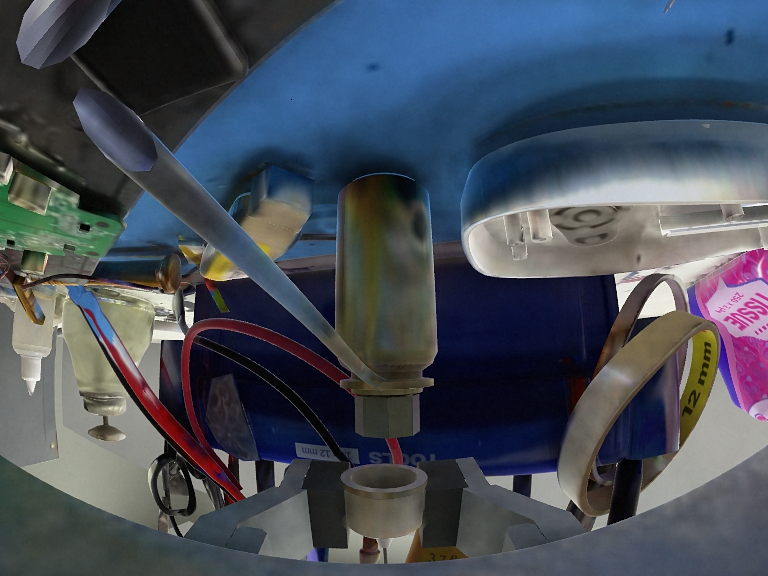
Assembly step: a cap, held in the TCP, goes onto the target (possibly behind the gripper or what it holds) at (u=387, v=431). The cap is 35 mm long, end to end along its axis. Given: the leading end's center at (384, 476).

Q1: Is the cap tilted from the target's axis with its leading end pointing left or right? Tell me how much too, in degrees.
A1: right, 1°
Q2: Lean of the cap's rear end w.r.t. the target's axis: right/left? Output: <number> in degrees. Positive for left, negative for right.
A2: +1
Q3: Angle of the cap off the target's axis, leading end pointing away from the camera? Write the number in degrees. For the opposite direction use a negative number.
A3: -2
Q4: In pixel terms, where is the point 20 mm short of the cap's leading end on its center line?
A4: (384, 548)
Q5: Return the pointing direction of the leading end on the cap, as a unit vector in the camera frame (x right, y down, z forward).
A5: [0.00, -0.98, 0.19]
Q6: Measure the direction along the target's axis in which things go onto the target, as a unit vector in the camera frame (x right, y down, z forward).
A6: [-0.02, -0.97, 0.22]
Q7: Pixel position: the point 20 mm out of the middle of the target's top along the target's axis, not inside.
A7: (389, 514)
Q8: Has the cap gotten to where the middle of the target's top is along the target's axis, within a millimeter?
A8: no
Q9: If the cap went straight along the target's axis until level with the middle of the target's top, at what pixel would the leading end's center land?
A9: (383, 429)
